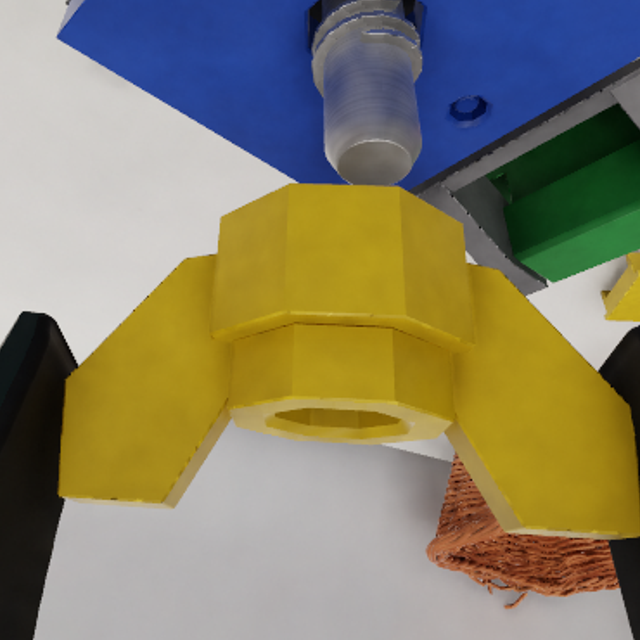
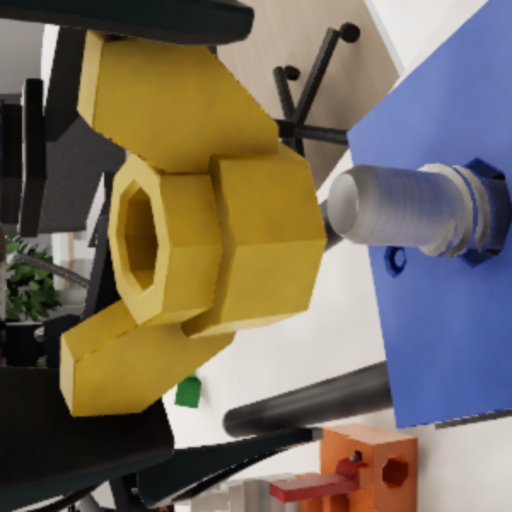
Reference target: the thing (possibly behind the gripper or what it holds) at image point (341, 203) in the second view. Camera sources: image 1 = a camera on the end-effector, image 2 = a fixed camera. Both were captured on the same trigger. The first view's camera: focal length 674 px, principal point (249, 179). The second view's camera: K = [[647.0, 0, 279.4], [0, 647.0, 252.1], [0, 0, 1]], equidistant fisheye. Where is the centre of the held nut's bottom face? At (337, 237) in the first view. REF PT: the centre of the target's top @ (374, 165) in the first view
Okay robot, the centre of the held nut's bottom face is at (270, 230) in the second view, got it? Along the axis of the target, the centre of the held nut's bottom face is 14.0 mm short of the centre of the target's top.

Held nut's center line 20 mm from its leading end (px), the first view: (337, 371)
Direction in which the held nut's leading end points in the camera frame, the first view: [0.07, -0.86, 0.50]
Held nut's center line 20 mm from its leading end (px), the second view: (172, 236)
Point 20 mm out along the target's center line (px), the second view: (246, 197)
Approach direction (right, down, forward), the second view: [0.90, 0.02, 0.43]
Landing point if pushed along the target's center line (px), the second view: (334, 233)
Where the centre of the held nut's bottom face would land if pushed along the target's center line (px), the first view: (335, 167)
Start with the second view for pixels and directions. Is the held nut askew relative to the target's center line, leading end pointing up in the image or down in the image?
Up
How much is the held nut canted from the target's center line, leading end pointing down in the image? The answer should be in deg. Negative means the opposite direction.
-5
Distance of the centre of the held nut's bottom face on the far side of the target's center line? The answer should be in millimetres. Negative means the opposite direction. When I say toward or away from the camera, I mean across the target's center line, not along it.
2.2
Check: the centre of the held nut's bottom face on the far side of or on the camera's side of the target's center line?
Far side
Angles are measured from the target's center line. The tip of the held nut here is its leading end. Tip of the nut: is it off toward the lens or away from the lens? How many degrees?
Away from the lens, 8°
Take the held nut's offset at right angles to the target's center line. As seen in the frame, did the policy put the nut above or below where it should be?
Below
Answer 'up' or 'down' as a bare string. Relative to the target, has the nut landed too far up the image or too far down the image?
down
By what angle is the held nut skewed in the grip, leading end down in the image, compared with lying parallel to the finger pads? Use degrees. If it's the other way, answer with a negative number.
-1
